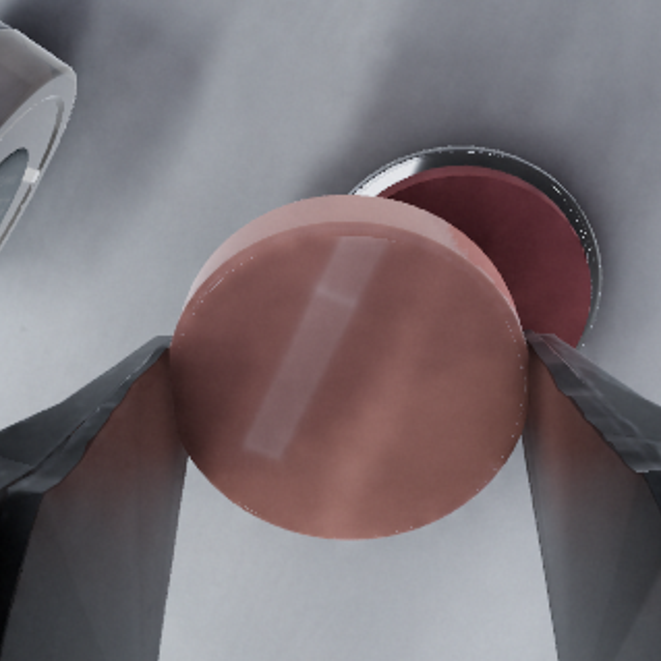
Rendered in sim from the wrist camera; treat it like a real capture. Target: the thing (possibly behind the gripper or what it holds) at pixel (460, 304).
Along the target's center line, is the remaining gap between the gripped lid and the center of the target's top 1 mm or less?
No
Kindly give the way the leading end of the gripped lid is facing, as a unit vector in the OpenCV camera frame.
[-0.01, -0.25, 0.97]
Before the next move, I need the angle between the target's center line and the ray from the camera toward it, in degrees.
24.8°
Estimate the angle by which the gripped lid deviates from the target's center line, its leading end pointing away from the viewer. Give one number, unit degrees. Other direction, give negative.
+0.4
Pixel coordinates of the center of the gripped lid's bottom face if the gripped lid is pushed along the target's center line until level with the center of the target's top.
(351, 313)
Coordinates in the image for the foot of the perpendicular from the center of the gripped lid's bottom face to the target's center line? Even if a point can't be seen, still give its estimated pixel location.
(470, 348)
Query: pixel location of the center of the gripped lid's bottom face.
(349, 358)
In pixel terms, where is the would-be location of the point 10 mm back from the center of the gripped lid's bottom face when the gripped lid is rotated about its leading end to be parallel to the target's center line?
(348, 388)
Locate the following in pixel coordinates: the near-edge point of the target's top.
(451, 174)
